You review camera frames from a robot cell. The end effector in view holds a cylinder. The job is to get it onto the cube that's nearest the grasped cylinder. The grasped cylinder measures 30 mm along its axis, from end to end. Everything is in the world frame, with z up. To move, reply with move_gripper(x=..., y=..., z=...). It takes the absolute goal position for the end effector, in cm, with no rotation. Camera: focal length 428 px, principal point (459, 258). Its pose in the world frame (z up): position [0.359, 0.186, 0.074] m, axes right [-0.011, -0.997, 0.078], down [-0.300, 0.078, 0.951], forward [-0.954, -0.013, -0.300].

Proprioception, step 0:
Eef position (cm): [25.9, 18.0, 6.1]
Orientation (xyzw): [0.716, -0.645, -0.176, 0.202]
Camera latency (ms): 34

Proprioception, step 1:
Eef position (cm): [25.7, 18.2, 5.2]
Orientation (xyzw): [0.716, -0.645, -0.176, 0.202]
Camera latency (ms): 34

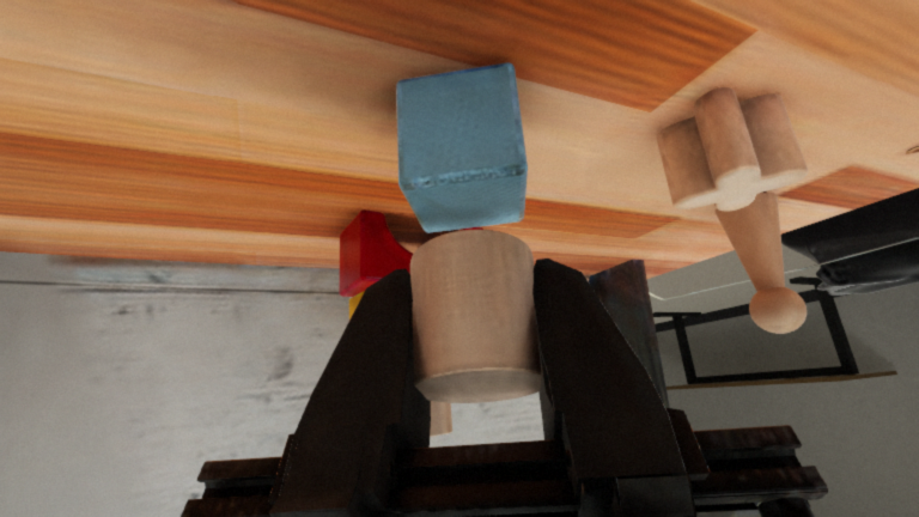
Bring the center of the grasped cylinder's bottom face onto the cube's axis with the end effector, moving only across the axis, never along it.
move_gripper(x=25.7, y=18.1, z=5.2)
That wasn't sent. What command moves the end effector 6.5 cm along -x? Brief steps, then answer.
Now at [25.7, 18.2, 5.2]
Move by [-6.5, 0.0, 0.0]
x: 25.7 - 6.5 = 19.2
y: 18.2 + 0.0 = 18.2
z: 5.2 + 0.0 = 5.2
Answer: move_gripper(x=19.2, y=18.2, z=5.2)
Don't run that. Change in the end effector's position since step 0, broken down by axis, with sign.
[-0.2, 0.2, -0.9]
